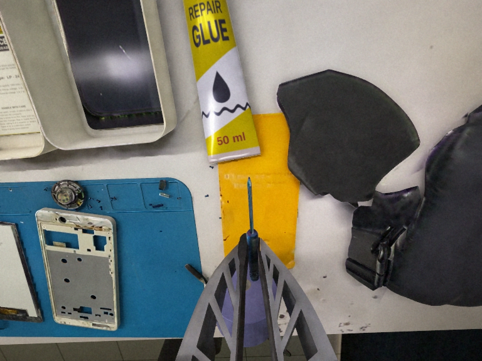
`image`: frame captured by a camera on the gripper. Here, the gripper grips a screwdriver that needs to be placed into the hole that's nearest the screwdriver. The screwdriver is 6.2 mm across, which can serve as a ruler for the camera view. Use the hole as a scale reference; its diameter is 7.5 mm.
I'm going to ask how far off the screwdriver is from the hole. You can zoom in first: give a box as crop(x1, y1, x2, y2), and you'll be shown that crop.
crop(190, 230, 290, 330)
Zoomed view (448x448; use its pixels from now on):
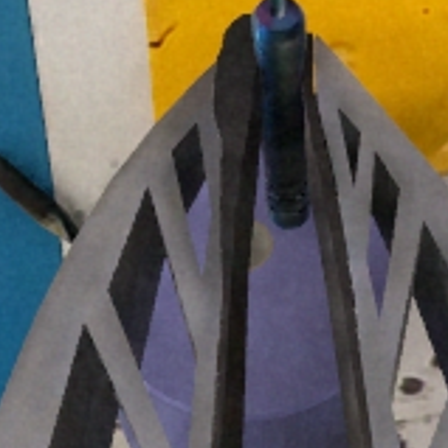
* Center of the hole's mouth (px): (244, 244)
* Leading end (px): (289, 209)
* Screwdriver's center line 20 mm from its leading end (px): (284, 132)
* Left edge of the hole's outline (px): (220, 245)
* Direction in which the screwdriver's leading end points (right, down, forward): [0.07, 0.77, 0.63]
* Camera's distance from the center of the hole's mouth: 16.9 cm
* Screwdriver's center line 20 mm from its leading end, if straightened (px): (286, 122)
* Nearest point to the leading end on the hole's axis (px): (240, 186)
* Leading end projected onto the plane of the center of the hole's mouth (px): (290, 267)

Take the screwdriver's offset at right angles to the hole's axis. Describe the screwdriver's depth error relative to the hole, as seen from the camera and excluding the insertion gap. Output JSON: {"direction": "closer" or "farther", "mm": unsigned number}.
{"direction": "closer", "mm": 4}

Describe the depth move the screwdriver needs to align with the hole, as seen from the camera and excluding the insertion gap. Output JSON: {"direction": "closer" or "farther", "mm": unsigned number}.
{"direction": "farther", "mm": 4}

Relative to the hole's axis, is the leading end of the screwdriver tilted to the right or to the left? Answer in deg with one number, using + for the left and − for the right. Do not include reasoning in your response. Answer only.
-1.0

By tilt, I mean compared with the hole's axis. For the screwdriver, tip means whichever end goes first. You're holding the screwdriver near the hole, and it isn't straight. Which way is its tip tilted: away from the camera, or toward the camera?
away

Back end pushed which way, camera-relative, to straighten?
Away from the camera.
